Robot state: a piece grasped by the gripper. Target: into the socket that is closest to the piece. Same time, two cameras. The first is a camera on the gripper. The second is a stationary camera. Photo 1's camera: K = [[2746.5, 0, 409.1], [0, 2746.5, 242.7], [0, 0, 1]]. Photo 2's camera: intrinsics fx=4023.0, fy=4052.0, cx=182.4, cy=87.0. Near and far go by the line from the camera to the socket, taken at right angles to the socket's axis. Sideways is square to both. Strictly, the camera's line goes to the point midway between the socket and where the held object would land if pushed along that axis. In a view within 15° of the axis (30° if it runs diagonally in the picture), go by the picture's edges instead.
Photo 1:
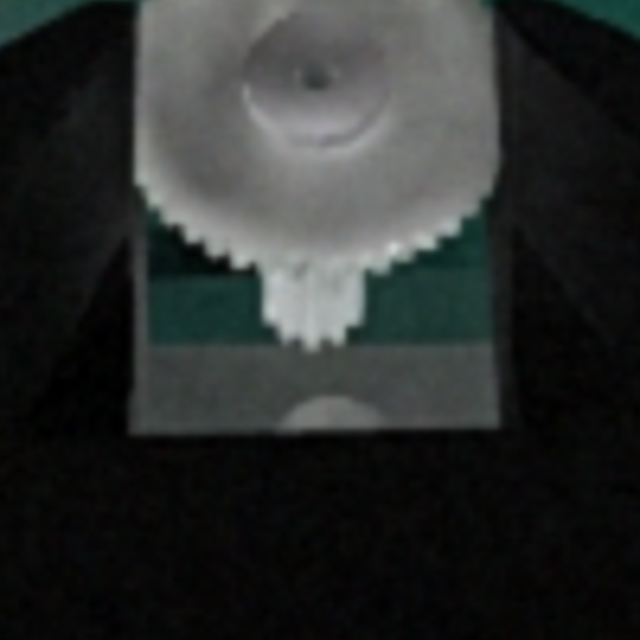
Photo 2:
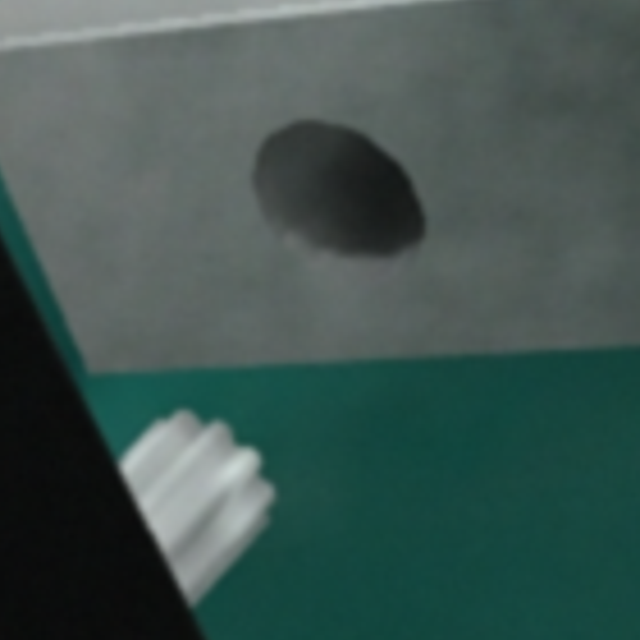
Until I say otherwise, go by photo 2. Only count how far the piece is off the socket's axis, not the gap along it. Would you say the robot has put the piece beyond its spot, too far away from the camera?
Yes
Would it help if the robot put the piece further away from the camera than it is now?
No
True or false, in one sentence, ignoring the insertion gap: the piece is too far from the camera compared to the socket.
True, it is too far from the camera.
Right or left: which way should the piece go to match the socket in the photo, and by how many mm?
Left, 3.1 mm
